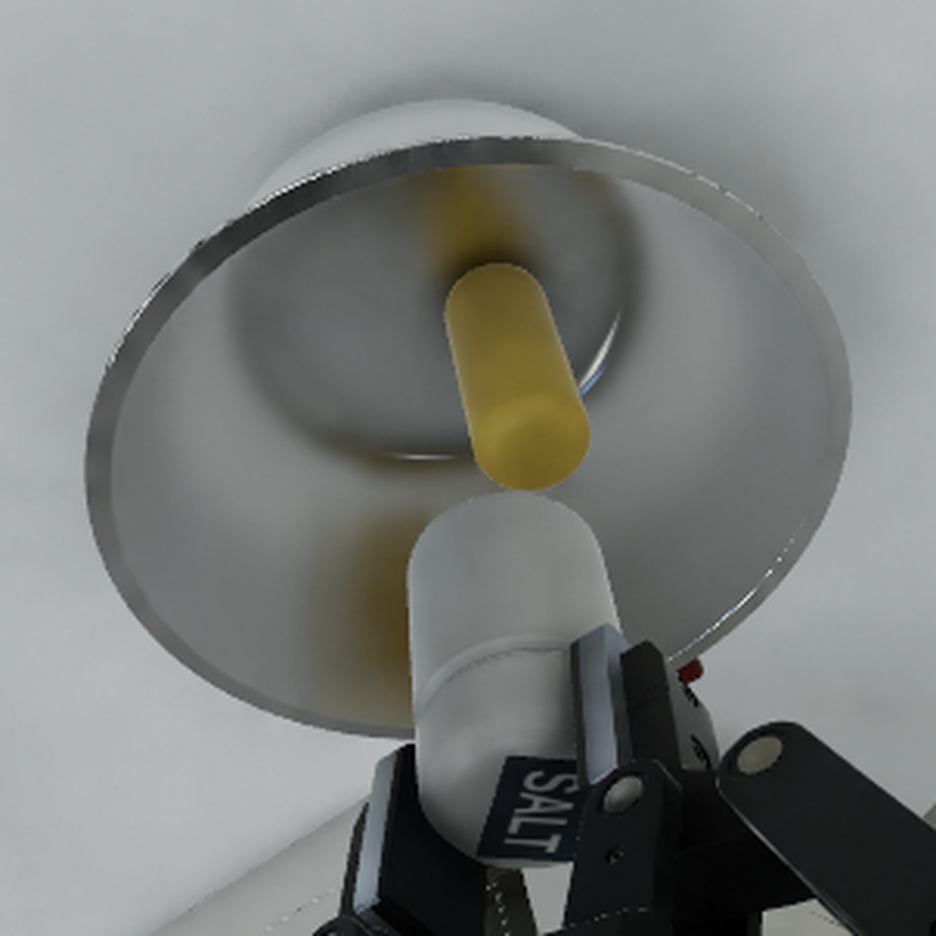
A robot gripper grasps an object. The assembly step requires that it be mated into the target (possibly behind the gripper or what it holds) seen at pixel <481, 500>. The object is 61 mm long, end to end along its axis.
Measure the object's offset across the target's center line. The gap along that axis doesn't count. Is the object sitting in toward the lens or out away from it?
out
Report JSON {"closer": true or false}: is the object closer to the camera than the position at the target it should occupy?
{"closer": false}
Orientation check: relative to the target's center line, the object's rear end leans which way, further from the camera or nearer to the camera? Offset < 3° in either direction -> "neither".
Nearer
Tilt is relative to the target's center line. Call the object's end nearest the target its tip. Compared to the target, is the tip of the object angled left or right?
Right.
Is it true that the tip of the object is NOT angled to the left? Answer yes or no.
yes
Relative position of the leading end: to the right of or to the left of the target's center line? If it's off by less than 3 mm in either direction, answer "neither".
neither
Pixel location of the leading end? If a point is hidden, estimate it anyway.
[504, 565]
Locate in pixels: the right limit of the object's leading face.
[597, 547]
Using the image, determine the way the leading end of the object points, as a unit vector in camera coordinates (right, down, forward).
[-0.21, -0.53, 0.82]
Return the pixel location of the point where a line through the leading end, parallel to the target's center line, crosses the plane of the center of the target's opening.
[494, 524]
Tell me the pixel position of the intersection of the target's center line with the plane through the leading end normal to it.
[491, 541]
